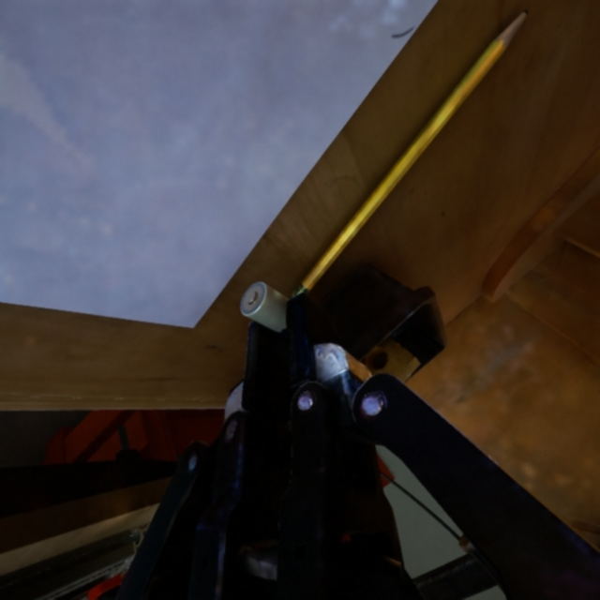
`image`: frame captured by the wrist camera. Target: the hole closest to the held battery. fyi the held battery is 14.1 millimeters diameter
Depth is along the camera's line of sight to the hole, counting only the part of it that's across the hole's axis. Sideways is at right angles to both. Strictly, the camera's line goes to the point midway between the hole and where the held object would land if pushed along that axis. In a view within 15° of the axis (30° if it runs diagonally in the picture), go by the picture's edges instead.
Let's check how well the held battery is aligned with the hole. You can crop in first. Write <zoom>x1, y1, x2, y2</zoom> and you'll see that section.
<zoom>260, 230, 440, 410</zoom>
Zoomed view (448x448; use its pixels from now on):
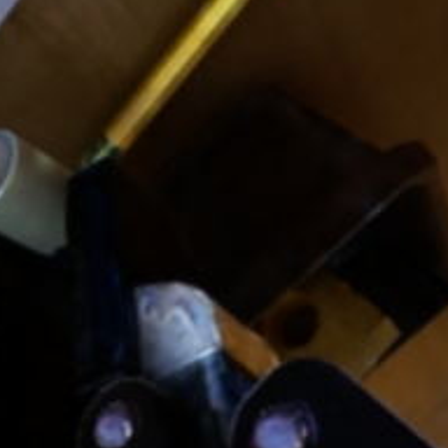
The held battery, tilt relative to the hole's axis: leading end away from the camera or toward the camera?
toward
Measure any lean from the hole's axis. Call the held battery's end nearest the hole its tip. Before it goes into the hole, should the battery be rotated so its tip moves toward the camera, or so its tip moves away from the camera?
It should be rotated so its tip moves away from the camera.
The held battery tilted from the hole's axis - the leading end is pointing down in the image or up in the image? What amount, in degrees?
0°
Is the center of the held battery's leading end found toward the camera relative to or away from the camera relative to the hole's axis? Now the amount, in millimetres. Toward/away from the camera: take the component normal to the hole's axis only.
away, 7.9 mm
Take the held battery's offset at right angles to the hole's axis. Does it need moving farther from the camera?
No.
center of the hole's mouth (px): [288, 319]
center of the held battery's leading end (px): [168, 278]
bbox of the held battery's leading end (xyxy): [139, 244, 199, 313]
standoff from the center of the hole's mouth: 56.9 mm
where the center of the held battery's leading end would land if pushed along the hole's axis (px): [251, 323]
